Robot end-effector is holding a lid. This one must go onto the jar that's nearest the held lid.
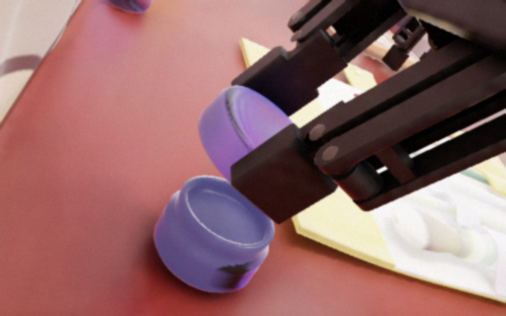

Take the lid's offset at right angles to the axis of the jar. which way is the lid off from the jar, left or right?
left
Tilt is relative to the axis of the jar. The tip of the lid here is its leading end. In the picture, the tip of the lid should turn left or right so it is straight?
right
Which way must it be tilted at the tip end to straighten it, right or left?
right
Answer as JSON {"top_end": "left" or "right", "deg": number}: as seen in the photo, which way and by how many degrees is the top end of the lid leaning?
{"top_end": "right", "deg": 15}
